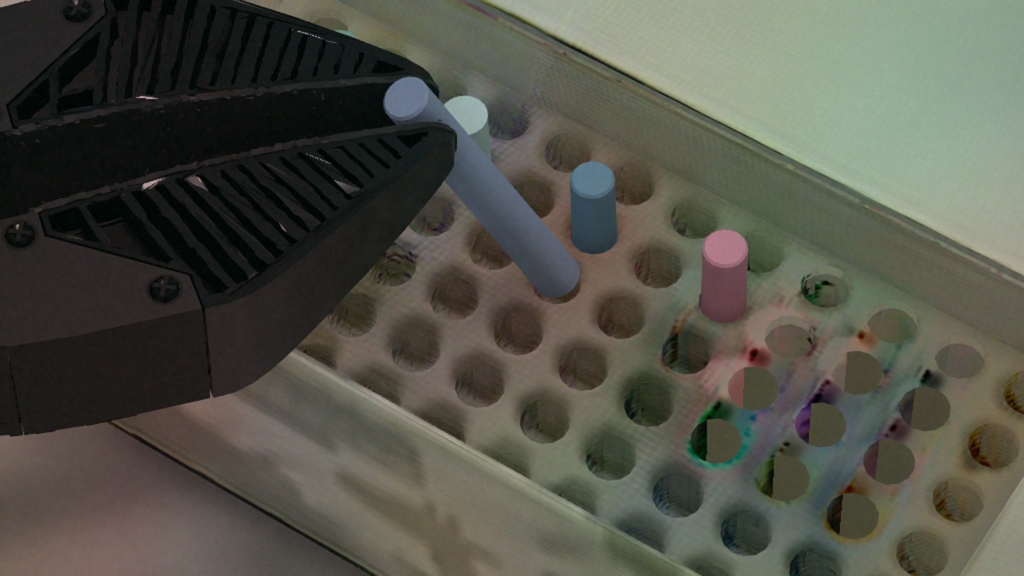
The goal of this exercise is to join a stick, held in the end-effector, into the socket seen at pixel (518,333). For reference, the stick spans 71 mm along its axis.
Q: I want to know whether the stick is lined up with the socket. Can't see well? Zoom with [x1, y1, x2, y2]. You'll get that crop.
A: [430, 140, 720, 430]
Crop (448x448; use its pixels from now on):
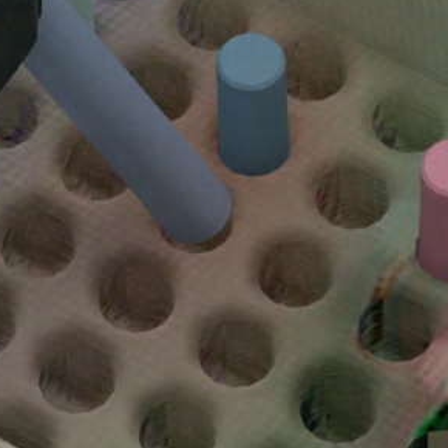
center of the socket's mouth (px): (137, 299)
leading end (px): (196, 209)
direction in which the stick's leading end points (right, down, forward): [0.36, 0.40, 0.84]
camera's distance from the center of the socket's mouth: 59.1 cm
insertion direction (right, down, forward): [0.04, 0.52, 0.85]
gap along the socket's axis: 2.6 mm
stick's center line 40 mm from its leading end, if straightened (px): (186, 15)
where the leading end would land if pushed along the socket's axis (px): (197, 221)
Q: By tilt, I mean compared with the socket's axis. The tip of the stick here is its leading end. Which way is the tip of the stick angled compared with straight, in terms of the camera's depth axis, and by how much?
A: Away from the camera, 5°
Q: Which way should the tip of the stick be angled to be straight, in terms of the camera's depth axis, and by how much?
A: Toward the camera, 5°
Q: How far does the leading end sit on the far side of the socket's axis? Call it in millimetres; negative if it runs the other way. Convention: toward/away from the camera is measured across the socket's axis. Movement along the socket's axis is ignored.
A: 9.9
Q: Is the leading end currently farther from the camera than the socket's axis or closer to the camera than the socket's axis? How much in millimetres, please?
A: farther, 9.9 mm
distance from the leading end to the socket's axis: 12.4 mm
